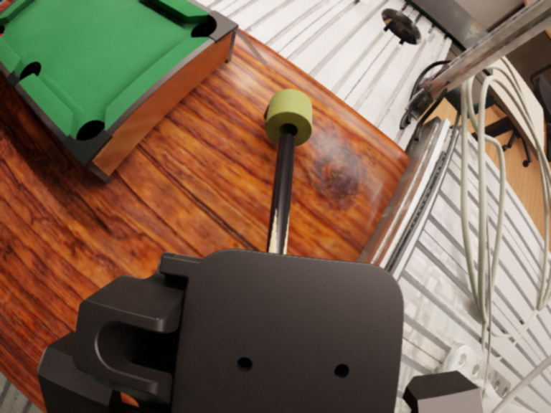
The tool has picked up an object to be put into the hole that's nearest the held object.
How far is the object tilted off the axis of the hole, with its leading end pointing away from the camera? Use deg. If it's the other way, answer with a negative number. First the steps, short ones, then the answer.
If it were straight, the object would be seen about 42° from end-on
It's seen about 41° from end-on
Its rear end leans 42 - 41 = 1° nearer to the camera, so its leading end points further from the camera
=> 1
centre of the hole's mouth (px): [288, 130]
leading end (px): [287, 137]
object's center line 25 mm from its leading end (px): [285, 154]
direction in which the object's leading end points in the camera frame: [0.09, -0.81, 0.58]
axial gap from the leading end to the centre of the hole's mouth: 8.9 mm
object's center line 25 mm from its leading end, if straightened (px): [285, 154]
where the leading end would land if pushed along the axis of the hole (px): [287, 132]
